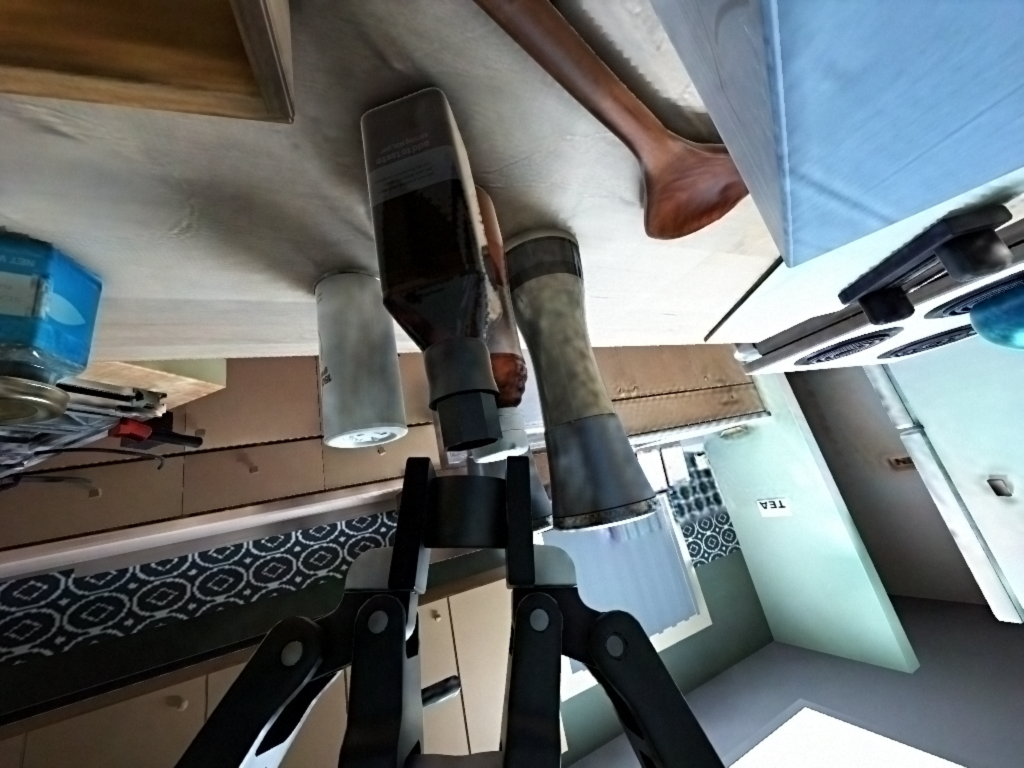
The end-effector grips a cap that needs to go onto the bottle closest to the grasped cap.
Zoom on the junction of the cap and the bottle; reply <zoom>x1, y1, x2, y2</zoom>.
<zoom>360, 420, 530, 590</zoom>
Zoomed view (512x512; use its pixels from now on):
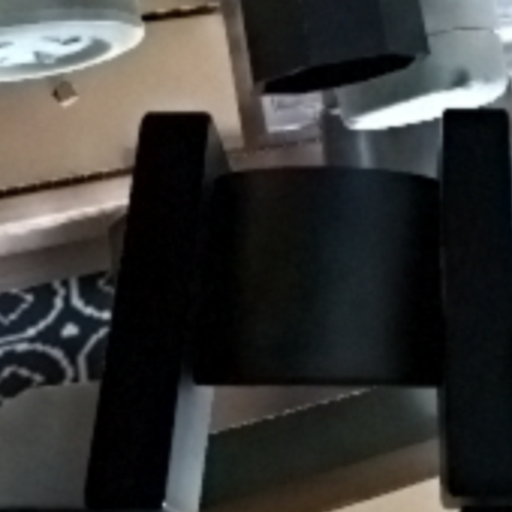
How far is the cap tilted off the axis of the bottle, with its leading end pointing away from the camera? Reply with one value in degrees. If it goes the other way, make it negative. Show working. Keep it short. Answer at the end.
If it were straight, the cap would be seen about 86° from end-on
It's seen about 81° from end-on
Its tail end leans 86 - 81 = 5° toward the camera, so its leading end points away from the camera
Answer: 5
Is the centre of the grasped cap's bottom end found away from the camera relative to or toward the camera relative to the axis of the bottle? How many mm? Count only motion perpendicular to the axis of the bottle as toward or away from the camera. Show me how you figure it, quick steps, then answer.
Leading end at [331, 185], bottle at [338, 75]
Gap along the axis ≈ 12.2 mm
Pushed straight on, it lands at [313, 77]
Its miss has a component of 2.5 px toward the camera
Scale that way ≈ 1.38 px/mm
Offset = 2.5 / 1.38 = 1.8 mm
Answer: Toward, 1.8 mm
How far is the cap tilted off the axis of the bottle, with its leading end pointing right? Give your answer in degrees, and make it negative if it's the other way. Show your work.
Leading end at [331, 185]
20 mm back along its center line: [322, 383]
If it were straight, that would be at [365, 377]
The difference has a component of 42.9 px left
At about 9.73 px/mm, that's 42.9 / 9.73 = 4.4 mm
Its tail end leans asin(4.4 / 20) = 13° that way, so its leading end points right
Answer: 13
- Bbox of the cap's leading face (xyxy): [213, 165, 449, 202]
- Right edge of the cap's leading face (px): [449, 187]
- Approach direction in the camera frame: [-0.21, -0.93, 0.29]
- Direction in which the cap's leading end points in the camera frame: [0.01, -0.92, 0.40]
